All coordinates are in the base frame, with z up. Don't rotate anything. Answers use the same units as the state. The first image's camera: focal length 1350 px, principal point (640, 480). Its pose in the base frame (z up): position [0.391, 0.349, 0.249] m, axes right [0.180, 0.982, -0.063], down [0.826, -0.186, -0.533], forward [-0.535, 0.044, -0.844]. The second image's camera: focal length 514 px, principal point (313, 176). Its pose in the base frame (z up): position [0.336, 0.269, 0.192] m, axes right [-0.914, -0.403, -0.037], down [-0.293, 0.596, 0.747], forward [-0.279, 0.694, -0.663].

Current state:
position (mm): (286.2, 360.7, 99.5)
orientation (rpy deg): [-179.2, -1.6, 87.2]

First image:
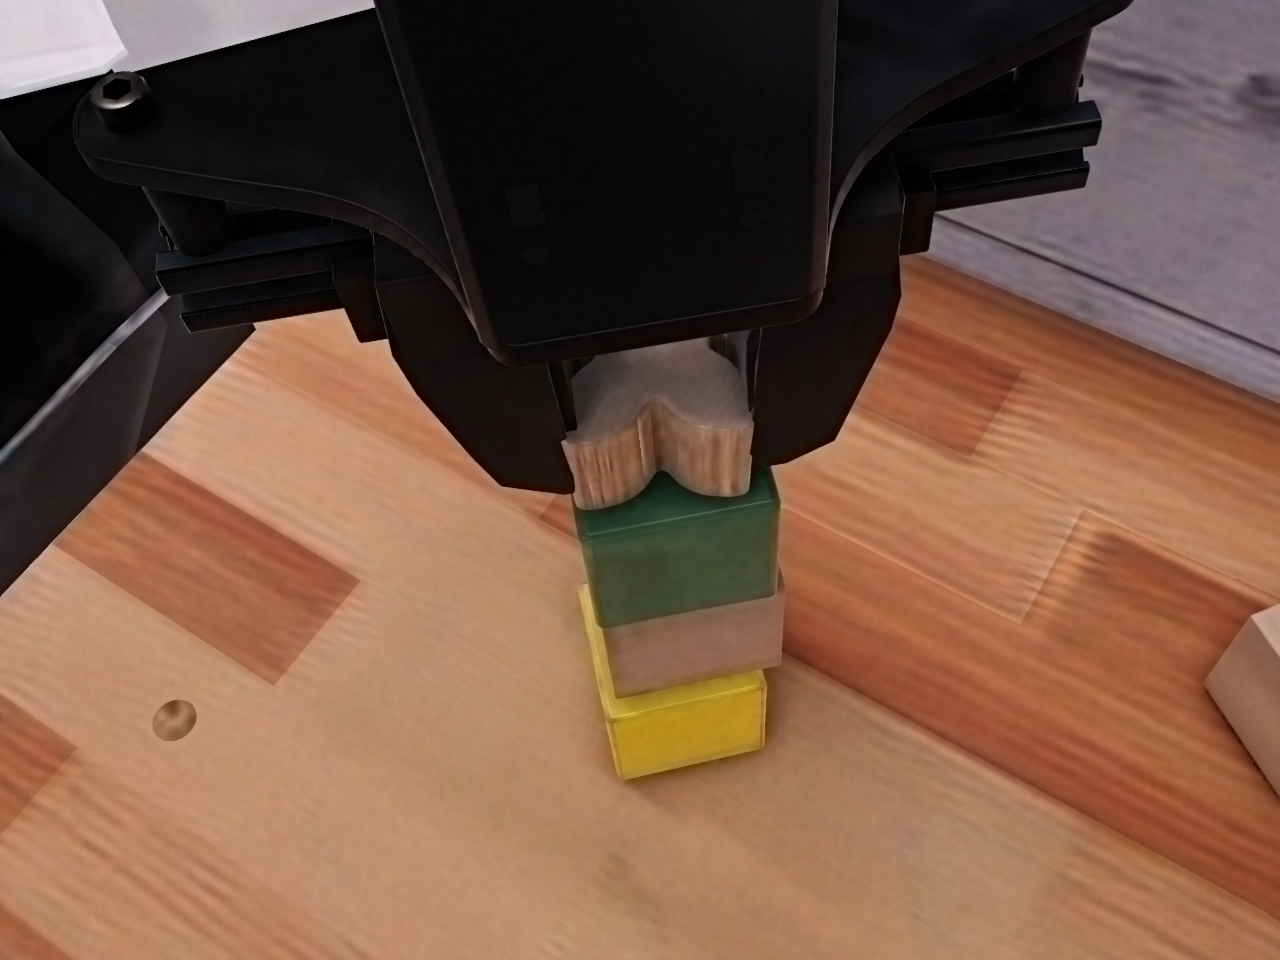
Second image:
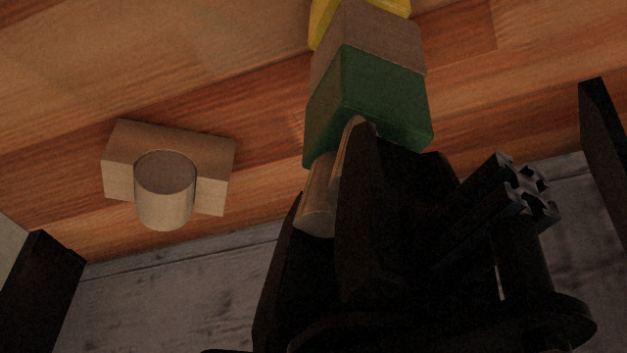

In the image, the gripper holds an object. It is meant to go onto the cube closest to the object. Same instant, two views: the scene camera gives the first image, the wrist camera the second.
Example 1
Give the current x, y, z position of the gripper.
(286.2, 360.7, 99.5)

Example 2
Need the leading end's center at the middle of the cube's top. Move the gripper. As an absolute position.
(286.1, 361.2, 95.9)

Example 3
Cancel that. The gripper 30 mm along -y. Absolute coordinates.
(286.2, 330.7, 99.5)

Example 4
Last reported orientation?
[-179.2, -1.6, 87.2]
